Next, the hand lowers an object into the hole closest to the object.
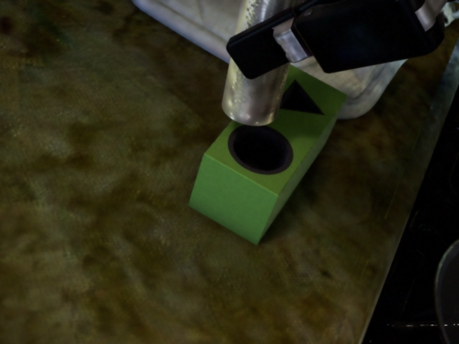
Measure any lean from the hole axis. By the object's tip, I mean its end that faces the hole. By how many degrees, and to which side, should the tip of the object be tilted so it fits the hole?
6.0° to the left

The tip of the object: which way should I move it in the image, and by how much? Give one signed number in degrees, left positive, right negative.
6.0°

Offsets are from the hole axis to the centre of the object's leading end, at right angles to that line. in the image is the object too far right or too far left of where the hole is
too far left

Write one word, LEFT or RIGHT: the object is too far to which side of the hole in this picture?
LEFT

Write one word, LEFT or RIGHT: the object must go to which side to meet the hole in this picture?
RIGHT

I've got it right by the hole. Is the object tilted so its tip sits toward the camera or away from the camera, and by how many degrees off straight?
Tip toward the camera, 7.9°

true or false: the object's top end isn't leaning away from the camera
false

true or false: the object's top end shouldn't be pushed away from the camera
true

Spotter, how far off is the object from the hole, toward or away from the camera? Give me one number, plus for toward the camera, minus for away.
-1.3 mm

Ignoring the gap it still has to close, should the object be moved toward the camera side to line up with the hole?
Yes
